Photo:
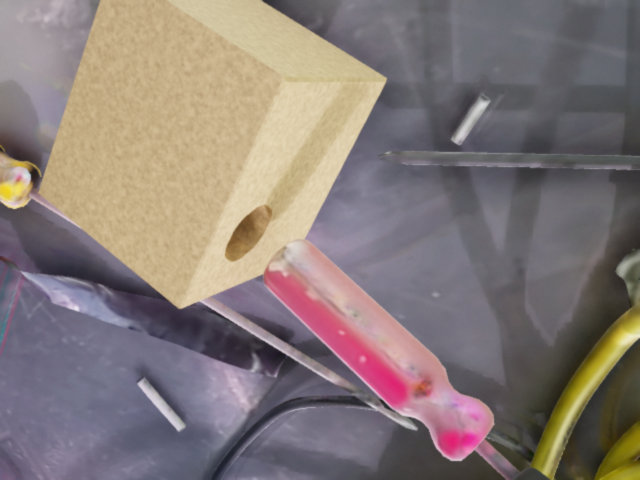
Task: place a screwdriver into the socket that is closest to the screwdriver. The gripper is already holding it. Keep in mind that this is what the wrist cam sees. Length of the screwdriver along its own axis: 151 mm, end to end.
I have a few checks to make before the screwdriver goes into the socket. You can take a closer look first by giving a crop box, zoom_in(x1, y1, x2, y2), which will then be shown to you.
zoom_in(150, 120, 510, 480)
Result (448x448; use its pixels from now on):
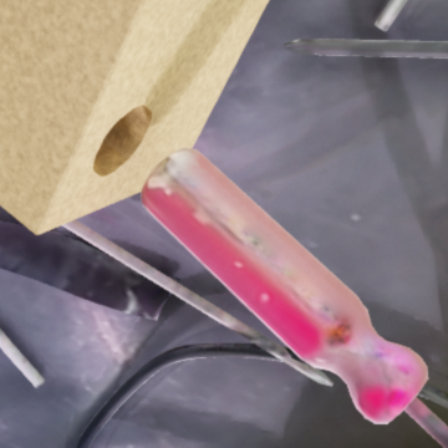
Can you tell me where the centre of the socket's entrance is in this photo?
[123, 141]
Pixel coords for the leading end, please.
[159, 168]
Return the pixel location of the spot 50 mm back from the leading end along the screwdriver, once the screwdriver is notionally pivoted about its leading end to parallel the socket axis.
[355, 315]
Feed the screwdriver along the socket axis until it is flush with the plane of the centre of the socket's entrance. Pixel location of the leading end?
[130, 146]
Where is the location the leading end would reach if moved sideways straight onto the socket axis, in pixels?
[153, 163]
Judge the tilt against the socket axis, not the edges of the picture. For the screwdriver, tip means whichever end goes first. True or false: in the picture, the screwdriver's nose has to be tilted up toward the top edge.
False
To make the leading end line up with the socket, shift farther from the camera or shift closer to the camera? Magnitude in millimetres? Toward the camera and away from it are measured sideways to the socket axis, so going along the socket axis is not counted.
Closer, 5.0 mm
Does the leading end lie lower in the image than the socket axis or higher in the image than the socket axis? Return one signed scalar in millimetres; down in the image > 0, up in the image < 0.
0.0
